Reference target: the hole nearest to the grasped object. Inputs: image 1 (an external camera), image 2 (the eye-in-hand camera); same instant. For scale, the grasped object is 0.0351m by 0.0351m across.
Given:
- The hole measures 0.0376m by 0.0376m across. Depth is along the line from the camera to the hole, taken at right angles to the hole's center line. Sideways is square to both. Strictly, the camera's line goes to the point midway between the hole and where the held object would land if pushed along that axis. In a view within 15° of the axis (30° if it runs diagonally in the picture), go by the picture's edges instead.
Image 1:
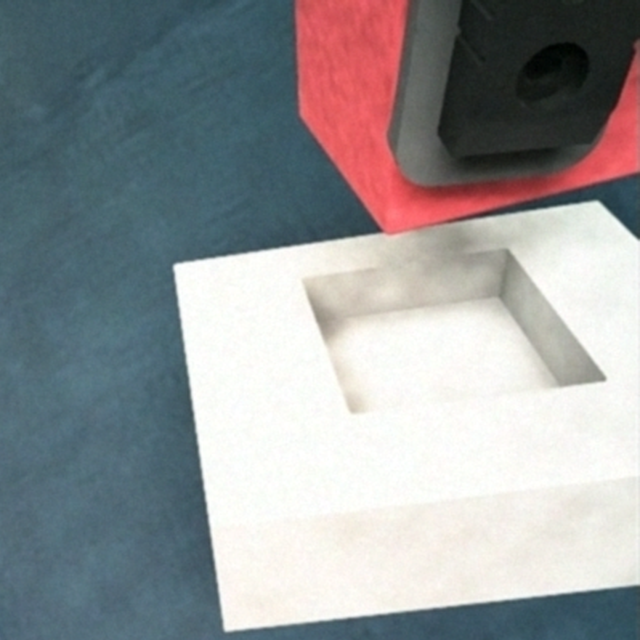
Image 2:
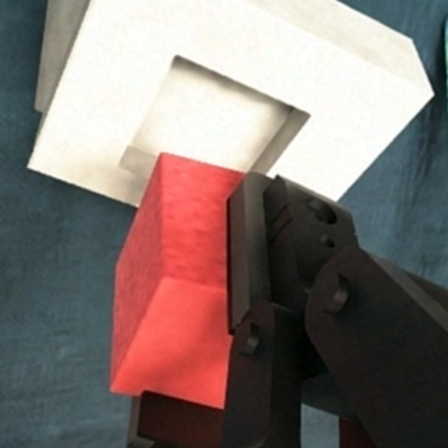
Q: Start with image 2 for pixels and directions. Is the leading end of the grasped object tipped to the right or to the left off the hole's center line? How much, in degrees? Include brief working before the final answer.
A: Leading end at (210, 230)
30 mm back along its center line: (221, 335)
If it were straight, that would be at (211, 340)
The difference has a component of 9.8 px to the right
At about 5.17 px/mm, that's 9.8 / 5.17 = 1.9 mm
Its rear end leans asin(1.9 / 30) = 4° that way, so its leading end points to the left
=> Left, 4 deg
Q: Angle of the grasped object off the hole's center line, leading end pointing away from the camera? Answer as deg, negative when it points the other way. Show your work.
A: Leading end at (210, 230)
30 mm back along its center line: (221, 335)
If it were straight, that would be at (211, 340)
The difference has a component of 3.8 px nearer to the camera
At about 2.97 px/mm, that's 3.8 / 2.97 = 1.3 mm
Its rear end leans asin(1.3 / 30) = 2° that way, so its leading end points further from the camera
=> 2
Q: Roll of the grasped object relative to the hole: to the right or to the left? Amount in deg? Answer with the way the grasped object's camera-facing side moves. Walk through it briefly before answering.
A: Across its leading end, its midline runs from (136, 212) to (281, 246)
Matched to the hole, that would run from (139, 206) to (277, 252)
So it's rolled about 7° to the left
=> Left, 7 deg
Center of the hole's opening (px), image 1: (436, 323)
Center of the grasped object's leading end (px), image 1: (460, 139)
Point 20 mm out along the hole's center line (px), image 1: (449, 217)
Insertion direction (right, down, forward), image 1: [0.15, 0.75, 0.65]
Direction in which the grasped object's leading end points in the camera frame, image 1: [0.19, 0.70, 0.69]
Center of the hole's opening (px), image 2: (210, 141)
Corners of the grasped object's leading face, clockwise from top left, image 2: (160, 149), (316, 190), (251, 294), (115, 265)
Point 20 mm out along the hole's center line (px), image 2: (210, 193)
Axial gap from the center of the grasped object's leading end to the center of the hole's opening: 32.4 mm
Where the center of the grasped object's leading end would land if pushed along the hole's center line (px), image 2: (210, 140)
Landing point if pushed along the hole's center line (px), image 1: (437, 324)
